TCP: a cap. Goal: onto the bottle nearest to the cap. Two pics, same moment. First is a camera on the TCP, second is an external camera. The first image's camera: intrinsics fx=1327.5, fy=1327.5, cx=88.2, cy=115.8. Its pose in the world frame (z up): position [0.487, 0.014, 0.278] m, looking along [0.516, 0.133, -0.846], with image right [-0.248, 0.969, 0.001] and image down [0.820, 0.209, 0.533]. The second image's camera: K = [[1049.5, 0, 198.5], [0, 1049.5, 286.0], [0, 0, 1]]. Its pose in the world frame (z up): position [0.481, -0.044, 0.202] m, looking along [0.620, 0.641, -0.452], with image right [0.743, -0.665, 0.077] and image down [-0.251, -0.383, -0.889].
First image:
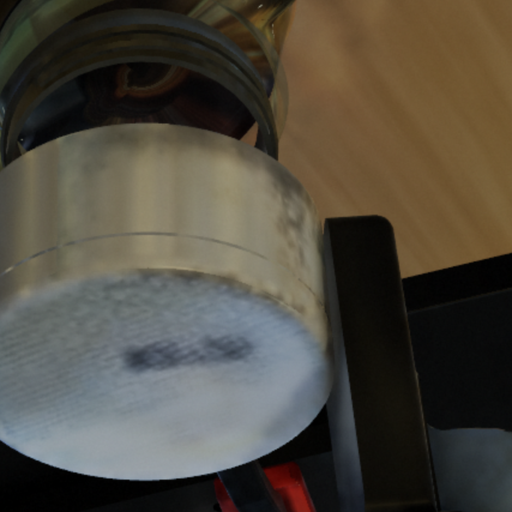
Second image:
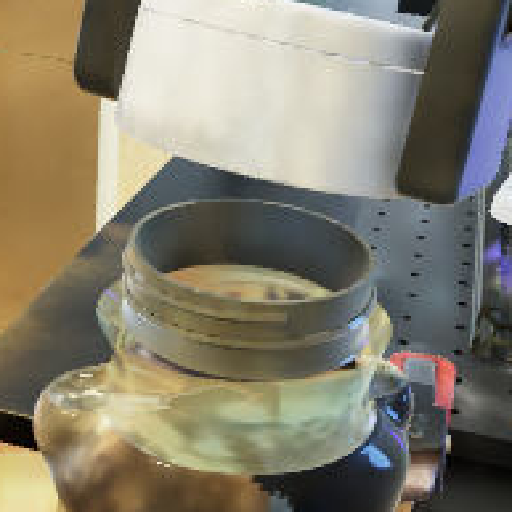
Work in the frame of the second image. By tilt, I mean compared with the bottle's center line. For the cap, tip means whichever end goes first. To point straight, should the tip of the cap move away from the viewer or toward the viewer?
away
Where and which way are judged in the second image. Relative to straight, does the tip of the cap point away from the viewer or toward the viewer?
toward
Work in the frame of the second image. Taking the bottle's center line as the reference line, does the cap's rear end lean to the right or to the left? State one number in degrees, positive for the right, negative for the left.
7
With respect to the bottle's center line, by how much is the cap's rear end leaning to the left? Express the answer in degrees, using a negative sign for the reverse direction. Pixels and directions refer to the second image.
-7
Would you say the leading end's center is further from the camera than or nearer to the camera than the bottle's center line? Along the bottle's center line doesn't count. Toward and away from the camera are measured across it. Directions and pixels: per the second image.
further
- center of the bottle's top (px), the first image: (139, 172)
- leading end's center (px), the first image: (143, 246)
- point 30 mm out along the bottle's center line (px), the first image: (149, 337)
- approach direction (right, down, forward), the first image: [0.00, -0.53, 0.85]
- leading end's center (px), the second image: (268, 153)
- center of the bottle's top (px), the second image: (252, 245)
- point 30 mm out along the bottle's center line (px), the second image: (277, 21)
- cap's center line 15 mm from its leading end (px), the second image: (295, 37)
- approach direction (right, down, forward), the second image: [-0.08, 0.89, 0.45]
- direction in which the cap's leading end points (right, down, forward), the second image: [-0.21, 0.94, 0.28]
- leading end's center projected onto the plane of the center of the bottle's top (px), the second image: (258, 242)
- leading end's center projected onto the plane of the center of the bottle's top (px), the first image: (139, 183)
